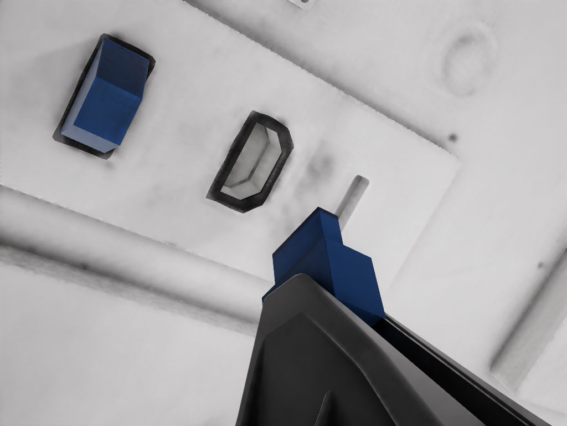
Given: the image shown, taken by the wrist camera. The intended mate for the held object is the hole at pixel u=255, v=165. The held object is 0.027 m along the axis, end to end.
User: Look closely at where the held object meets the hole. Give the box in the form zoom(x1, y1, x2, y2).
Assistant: zoom(120, 60, 370, 310)
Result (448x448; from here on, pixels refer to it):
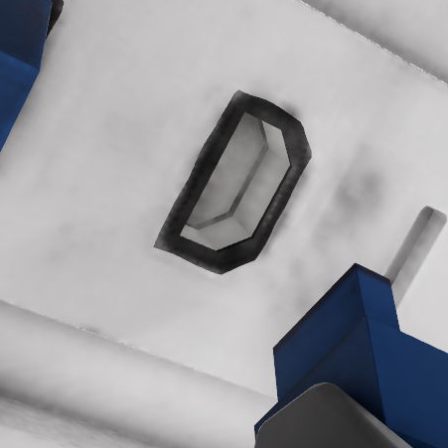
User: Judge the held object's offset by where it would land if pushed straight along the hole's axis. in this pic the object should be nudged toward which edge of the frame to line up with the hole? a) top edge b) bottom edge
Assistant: a
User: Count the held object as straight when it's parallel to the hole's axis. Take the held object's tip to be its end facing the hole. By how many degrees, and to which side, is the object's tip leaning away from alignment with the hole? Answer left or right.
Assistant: 16 degrees, right
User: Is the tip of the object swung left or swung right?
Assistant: It's swung right.
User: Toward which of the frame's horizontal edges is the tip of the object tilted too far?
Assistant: Toward the top edge
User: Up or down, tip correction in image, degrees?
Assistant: Down 19°
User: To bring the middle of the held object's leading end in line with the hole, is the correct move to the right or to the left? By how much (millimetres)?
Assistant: Left, 4.6 mm
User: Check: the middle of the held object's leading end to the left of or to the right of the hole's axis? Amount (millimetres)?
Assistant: Right, 4.6 mm
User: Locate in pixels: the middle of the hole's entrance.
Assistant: [242, 188]
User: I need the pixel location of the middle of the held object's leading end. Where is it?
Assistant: [339, 318]
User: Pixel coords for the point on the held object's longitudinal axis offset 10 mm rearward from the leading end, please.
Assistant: [348, 381]
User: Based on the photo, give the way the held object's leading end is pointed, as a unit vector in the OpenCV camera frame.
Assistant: [-0.08, -0.68, 0.73]
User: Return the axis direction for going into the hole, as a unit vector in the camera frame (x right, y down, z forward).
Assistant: [-0.37, -0.38, 0.85]
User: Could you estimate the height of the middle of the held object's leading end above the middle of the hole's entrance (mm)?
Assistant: 21.1 mm
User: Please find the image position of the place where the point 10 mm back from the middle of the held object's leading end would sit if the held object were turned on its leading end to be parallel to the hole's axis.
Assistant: [374, 355]
